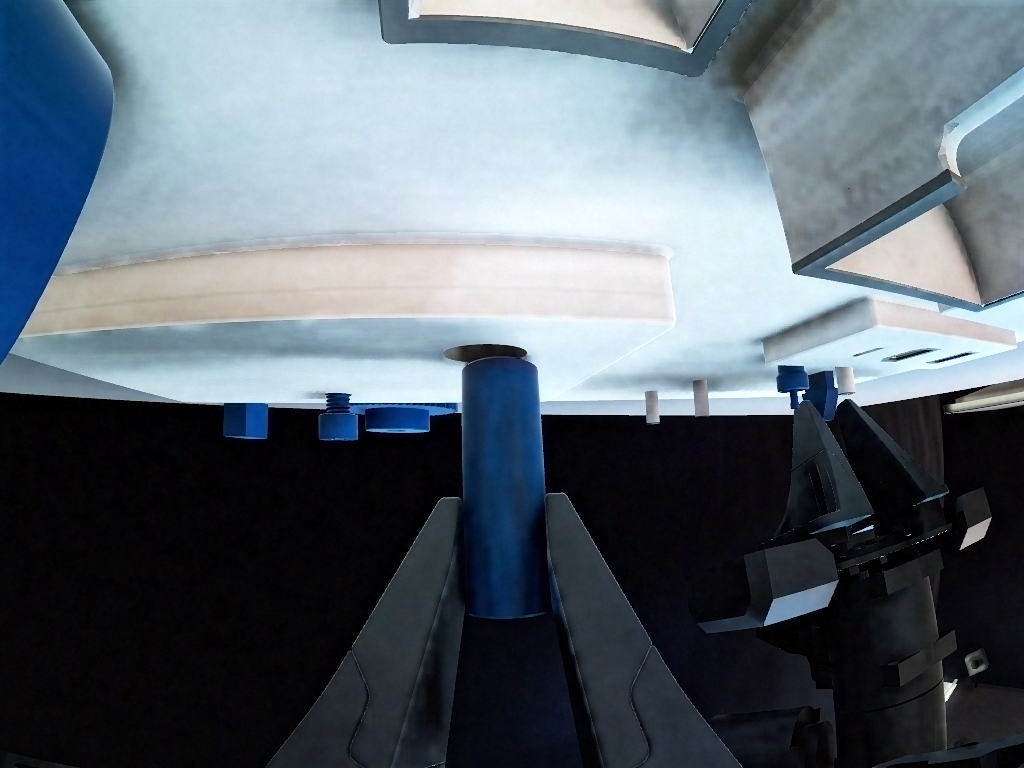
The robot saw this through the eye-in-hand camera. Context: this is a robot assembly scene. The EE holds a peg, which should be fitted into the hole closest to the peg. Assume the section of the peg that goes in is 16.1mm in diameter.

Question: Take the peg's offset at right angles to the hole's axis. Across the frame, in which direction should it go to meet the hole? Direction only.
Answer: left
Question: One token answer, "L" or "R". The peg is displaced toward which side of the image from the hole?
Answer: R
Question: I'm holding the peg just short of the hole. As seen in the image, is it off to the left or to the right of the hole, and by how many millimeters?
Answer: To the right, 3.0 mm
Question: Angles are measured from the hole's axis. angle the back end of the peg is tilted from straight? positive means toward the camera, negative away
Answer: +11°
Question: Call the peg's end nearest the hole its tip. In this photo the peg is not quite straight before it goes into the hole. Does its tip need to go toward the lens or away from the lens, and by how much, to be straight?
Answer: Toward the lens, 11°
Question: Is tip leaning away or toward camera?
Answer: away
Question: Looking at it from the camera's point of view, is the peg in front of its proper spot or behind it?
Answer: behind
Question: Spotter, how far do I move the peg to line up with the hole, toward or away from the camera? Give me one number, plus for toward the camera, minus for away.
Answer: +5.0 mm
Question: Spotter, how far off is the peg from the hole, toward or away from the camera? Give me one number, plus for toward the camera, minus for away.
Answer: -5.0 mm
